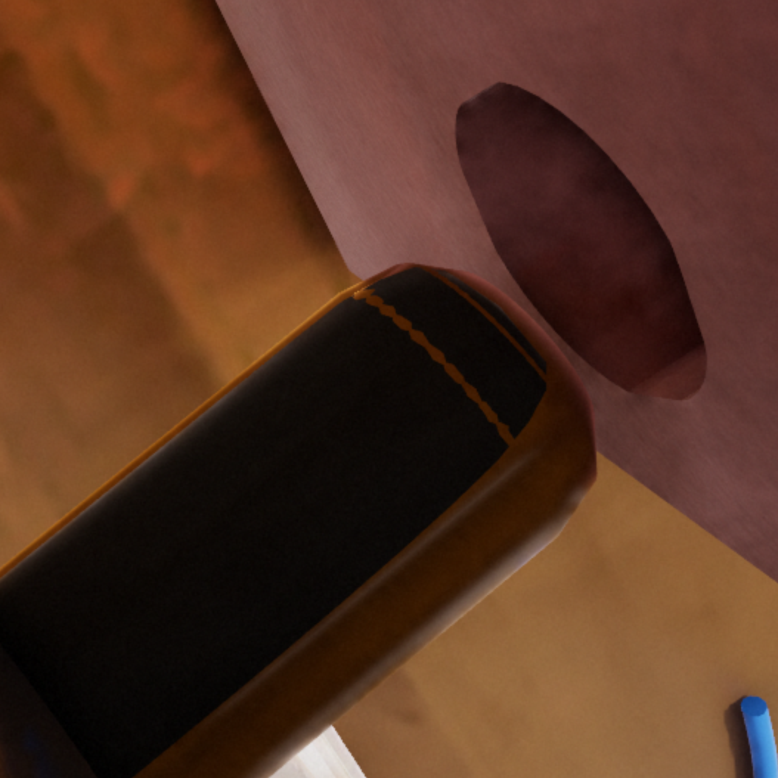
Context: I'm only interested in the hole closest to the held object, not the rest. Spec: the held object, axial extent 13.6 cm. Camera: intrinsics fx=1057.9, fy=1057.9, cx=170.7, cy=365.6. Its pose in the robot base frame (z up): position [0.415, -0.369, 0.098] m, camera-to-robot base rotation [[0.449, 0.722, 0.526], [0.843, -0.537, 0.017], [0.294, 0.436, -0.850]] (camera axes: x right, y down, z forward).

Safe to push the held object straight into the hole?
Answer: No. Tilt the held object's back end 6.7 degrees toward the top of the picture, pivoting on its leading end. Shift the held object 2.8 mm toward the top of the picture and 2.6 mm nearer to the camera. Then push it straight in.
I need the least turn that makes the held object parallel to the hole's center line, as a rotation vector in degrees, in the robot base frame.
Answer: [4, 0, -6]
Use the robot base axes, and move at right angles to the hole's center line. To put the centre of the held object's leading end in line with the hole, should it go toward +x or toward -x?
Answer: -x
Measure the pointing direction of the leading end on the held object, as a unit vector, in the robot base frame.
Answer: [-0.10, 0.99, -0.06]
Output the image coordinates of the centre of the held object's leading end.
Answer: [528, 341]
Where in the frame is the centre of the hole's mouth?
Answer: [568, 247]
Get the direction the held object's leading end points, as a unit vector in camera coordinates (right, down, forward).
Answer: [0.77, -0.63, 0.02]
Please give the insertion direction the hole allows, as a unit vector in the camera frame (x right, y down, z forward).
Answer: [0.84, -0.54, 0.02]
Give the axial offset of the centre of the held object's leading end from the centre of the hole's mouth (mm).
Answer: 3.4
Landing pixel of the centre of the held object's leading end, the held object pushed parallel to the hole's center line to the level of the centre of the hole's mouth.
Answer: [584, 305]
